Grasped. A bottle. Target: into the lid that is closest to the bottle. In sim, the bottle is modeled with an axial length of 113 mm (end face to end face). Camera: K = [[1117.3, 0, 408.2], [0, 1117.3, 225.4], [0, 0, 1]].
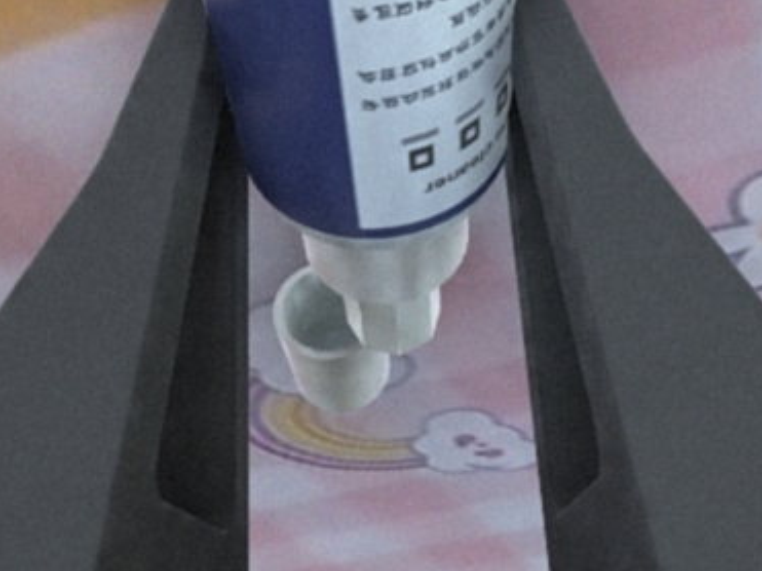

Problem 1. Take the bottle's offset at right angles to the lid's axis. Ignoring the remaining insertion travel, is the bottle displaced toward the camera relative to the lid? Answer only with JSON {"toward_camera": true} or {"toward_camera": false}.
{"toward_camera": true}
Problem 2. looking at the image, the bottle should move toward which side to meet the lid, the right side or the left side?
the left side
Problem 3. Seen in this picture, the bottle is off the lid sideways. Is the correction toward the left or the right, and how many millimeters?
Toward the left, 9.7 mm
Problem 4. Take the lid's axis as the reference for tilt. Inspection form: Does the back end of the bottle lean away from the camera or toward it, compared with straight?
The back end leans 2° away from the camera.
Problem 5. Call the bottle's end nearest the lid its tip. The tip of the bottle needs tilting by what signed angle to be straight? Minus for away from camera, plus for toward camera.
-2°
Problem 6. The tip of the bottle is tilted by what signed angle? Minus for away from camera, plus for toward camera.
+2°
